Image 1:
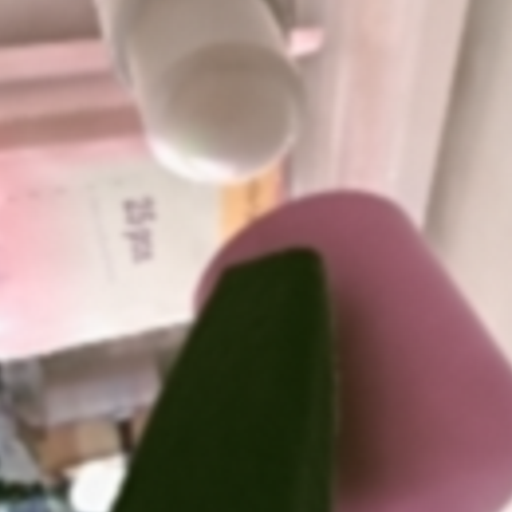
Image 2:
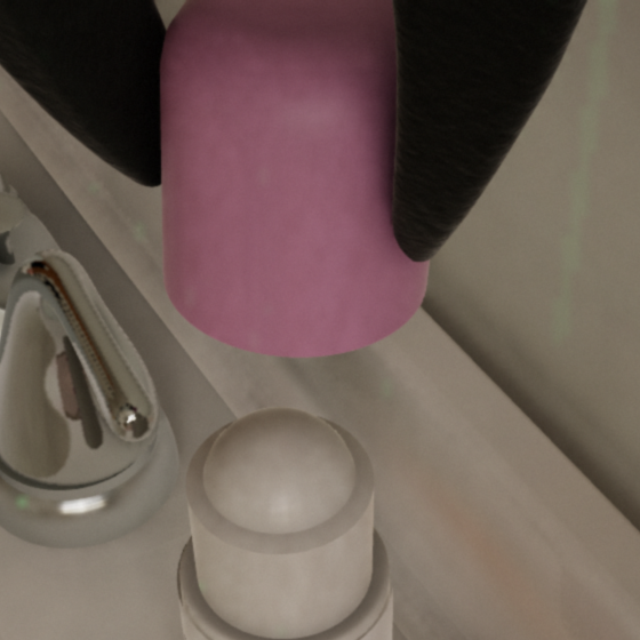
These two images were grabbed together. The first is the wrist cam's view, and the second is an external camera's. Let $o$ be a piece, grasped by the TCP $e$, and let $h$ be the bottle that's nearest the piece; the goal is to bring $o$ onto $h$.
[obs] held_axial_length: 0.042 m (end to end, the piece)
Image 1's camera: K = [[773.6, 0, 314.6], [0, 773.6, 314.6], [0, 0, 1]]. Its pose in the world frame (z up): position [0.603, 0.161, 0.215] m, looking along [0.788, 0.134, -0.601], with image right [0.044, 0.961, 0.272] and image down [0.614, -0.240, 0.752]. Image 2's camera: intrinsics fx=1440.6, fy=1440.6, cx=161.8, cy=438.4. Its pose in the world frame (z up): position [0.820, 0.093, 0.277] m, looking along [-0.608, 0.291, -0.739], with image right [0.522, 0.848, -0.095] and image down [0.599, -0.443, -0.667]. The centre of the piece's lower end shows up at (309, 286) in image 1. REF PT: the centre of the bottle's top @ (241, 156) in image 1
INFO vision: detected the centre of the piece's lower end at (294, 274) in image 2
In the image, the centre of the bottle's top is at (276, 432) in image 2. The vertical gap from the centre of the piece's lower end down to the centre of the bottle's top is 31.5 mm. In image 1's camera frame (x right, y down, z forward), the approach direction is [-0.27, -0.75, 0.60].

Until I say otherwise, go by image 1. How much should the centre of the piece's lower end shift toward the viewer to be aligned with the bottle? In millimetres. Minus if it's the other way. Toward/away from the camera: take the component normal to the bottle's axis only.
+2

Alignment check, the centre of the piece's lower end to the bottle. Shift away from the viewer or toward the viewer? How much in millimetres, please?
toward, 2 mm

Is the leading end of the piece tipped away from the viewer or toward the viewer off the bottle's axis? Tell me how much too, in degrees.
away, 1°

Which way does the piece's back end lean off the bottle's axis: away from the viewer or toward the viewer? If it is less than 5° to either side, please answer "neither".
neither

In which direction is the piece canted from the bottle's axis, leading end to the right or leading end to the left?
left

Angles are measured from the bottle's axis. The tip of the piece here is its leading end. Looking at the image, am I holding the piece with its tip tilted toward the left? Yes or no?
Yes
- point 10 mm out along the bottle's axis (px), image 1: (254, 194)
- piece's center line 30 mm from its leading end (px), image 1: (395, 446)
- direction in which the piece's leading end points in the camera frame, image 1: [-0.37, -0.70, 0.61]
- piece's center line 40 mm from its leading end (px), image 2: (307, 7)
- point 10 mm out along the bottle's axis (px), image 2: (274, 387)
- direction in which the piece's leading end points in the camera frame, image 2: [0.02, 0.73, 0.68]
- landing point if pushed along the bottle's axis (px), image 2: (299, 425)
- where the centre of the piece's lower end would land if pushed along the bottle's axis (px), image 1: (261, 156)

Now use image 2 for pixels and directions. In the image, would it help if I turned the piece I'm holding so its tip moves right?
Yes

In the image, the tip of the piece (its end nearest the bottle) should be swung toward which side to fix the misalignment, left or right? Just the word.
right
